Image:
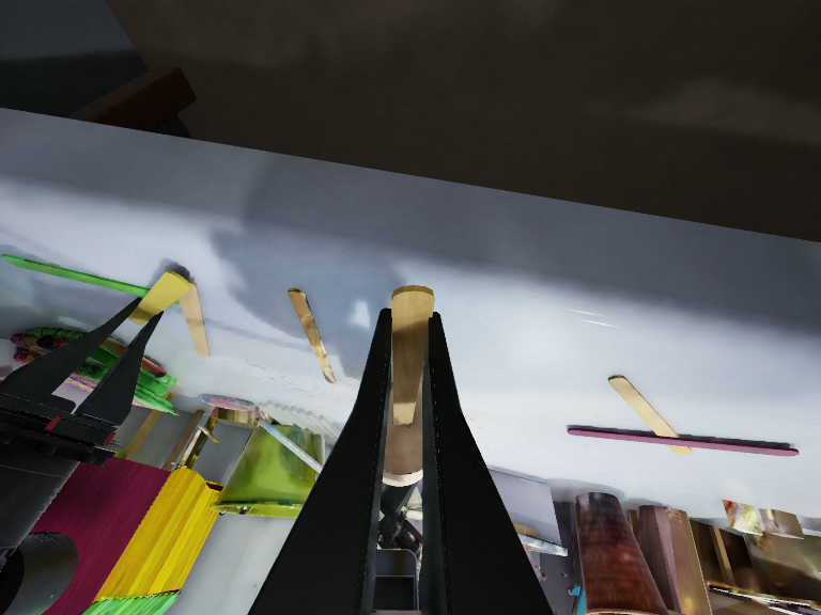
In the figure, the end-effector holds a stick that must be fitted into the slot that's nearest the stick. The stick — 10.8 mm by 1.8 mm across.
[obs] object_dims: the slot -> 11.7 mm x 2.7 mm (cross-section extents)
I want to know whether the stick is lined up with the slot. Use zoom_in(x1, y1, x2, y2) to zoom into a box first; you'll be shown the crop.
zoom_in(350, 390, 460, 500)
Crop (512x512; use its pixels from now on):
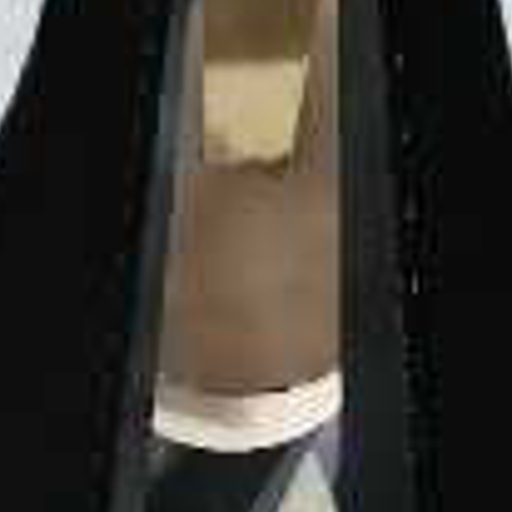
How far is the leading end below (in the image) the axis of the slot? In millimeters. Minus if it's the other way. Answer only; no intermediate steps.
0.4
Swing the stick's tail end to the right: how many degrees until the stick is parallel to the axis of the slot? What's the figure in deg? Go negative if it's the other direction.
1
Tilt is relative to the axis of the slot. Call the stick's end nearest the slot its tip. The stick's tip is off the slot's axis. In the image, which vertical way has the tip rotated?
Up
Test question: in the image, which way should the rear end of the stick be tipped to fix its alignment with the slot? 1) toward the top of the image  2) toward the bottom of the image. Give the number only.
1
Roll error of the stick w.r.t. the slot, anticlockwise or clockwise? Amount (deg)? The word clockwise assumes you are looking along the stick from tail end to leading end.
15° anticlockwise
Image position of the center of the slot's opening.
(244, 158)
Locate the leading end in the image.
(248, 151)
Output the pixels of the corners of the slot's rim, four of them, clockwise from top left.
(204, 137), (289, 159), (284, 180), (199, 157)
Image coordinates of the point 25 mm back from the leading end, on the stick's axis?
(252, 102)
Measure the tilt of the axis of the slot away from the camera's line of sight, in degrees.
15
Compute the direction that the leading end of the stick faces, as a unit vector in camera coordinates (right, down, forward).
[-0.04, 0.53, 0.84]
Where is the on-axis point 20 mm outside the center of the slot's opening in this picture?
(248, 114)
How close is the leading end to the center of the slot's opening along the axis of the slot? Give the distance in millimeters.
Hard to tell from nearly end-on: about 0 to 10 mm. A look from the side would settle it.
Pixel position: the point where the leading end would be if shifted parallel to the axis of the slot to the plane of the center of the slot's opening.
(247, 161)
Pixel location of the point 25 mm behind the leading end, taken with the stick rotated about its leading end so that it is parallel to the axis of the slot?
(254, 92)
